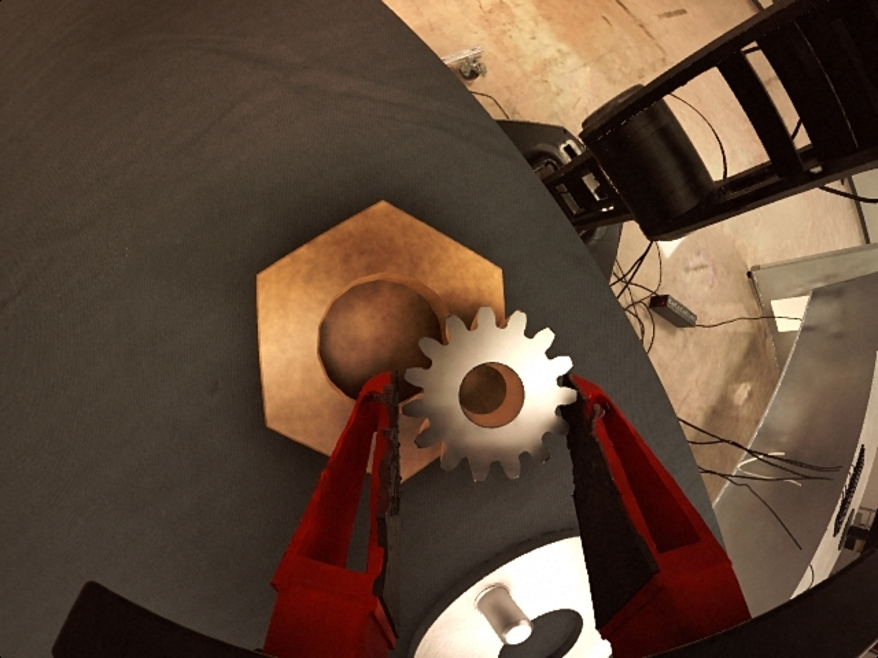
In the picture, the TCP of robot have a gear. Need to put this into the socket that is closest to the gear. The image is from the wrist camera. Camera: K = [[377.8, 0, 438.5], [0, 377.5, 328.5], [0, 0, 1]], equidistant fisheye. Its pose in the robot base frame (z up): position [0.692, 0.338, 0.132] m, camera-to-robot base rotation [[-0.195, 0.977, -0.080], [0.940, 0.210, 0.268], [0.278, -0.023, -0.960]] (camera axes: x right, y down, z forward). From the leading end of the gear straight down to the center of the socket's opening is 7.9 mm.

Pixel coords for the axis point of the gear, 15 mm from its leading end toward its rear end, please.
(487, 392)

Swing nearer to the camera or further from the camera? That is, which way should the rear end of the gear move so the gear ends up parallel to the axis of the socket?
further

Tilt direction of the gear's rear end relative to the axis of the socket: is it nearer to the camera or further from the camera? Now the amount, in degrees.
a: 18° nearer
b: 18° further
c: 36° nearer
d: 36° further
a

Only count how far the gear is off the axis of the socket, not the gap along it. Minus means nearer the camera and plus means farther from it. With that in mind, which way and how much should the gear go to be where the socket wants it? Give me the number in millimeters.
-29.4 mm

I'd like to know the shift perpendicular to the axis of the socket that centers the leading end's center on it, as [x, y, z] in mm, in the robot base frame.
[-8.1, -28.9, 0.0]

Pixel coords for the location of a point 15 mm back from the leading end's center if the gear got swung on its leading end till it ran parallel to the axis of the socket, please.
(503, 396)

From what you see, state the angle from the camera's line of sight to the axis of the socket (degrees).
9

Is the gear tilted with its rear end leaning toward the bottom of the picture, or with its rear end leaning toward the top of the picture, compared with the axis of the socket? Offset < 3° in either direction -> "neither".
neither

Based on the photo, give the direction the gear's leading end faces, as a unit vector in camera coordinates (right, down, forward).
[0.02, 0.11, 0.99]

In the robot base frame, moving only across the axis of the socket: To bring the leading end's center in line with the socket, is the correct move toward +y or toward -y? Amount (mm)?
28.9 mm -y

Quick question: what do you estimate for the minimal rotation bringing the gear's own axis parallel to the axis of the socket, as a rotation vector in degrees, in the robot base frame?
[-18, 1, 0]

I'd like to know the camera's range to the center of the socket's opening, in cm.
11.3 cm

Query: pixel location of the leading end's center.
(481, 389)

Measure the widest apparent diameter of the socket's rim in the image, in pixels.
142

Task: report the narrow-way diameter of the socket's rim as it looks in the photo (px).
139

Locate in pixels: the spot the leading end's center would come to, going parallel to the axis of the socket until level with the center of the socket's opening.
(472, 386)

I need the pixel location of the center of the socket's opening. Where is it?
(388, 343)
